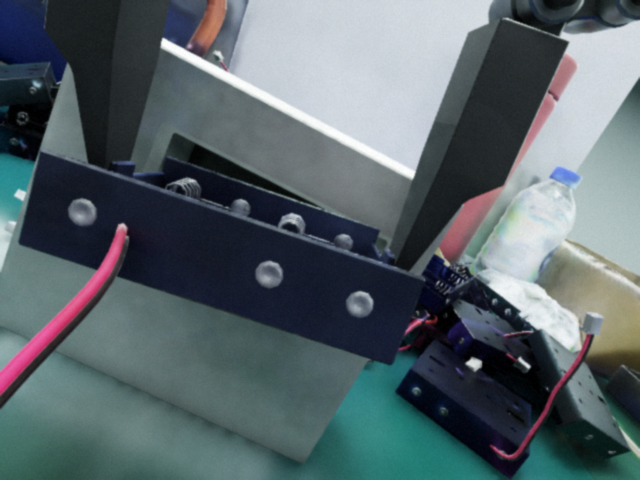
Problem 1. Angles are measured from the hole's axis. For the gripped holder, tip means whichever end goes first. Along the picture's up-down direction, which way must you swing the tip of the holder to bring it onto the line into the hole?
Upward
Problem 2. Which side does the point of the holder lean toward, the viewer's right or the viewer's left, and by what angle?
The viewer's left, 3°
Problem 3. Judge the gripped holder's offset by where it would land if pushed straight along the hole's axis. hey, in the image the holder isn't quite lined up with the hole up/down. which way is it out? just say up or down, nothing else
up
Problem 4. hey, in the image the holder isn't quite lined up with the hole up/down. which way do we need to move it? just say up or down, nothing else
down
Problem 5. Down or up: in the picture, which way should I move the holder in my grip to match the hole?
down
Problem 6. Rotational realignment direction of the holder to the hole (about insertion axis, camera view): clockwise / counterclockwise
clockwise
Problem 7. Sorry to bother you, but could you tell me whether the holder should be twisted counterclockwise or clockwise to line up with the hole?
Clockwise
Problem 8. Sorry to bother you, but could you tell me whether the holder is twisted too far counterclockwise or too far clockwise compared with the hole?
Counterclockwise
